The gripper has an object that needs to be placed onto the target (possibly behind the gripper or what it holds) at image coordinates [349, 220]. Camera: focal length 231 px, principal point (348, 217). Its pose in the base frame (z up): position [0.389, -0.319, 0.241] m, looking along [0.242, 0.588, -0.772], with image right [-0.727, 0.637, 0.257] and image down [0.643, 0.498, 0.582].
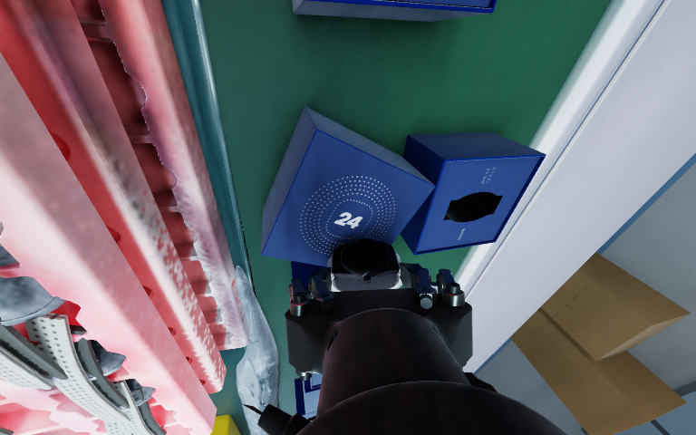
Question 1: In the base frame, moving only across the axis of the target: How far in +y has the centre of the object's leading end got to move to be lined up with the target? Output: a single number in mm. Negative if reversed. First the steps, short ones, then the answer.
Move right ≈ -3.6 mm, along [-0.93, 0.37, 0.00]
Move away from the camera ≈ -23.8 mm, along [0.37, 0.93, 0.00]
y: -3.6 × 0.37 + -23.8 × 0.93 = -23.5 mm
So: -23.5
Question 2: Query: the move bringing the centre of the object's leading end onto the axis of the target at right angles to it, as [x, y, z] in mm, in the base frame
[-5.4, -23.4, 0.0]
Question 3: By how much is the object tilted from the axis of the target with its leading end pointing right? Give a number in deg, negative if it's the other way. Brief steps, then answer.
Leading end at (362, 240)
30 mm back along its center line: (365, 264)
If it were straight, that would be at (373, 262)
The difference has a component of 7.6 px left
At about 1.14 px/mm, that's 7.6 / 1.14 = 6.7 mm
Its rear end leans asin(6.7 / 30) = 13° that way, so its leading end points right
So: 13
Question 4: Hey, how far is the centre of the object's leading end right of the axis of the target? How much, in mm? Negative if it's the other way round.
3.6
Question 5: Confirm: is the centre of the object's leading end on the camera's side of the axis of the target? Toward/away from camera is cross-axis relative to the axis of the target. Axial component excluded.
No
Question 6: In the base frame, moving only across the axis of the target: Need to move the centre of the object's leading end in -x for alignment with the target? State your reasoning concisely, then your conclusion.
Move right ≈ -3.6 mm, along [-0.93, 0.37, 0.00]
Move away from the camera ≈ -23.8 mm, along [0.37, 0.93, 0.00]
x: -3.6 × -0.93 + -23.8 × 0.37 = -5.5 mm
So: Yes
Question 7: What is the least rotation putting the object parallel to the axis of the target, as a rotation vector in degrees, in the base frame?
[-7, -11, 0]
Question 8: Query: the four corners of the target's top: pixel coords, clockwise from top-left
(316, 128), (436, 186), (369, 274), (260, 255)
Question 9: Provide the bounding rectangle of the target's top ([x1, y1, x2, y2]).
[260, 128, 436, 274]
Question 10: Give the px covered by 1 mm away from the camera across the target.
0.8
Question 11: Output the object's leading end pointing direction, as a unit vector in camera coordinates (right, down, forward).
[-0.03, -0.63, 0.78]
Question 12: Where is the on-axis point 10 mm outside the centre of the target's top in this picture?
(352, 227)
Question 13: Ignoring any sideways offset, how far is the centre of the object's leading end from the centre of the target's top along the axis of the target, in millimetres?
7.1 mm
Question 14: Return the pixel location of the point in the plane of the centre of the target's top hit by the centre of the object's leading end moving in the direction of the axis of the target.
(360, 235)
